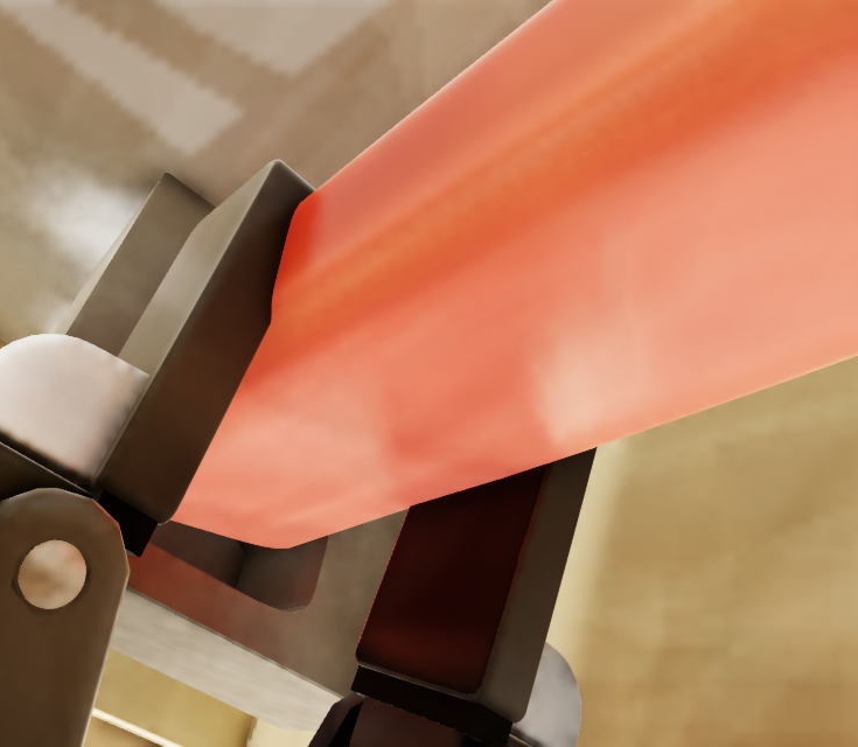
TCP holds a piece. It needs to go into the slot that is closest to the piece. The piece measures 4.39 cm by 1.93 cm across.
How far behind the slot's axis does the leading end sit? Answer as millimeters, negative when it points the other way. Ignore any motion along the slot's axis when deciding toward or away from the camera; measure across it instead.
0

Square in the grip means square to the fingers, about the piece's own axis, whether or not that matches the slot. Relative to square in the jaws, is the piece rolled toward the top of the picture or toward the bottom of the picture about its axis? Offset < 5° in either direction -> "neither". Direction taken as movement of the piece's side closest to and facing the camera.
down

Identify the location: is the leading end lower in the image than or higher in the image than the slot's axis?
higher

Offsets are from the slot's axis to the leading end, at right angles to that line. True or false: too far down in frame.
False

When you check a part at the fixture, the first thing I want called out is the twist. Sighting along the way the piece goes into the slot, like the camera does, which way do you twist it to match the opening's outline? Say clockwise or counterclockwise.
clockwise

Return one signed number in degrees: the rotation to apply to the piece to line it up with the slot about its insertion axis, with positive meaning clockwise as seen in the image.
13
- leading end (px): (198, 470)
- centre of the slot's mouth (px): (215, 506)
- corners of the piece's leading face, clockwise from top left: (88, 375), (308, 456), (299, 559), (58, 488)

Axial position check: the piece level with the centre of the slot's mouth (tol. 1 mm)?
yes
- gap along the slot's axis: 0 mm
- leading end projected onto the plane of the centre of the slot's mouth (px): (197, 471)
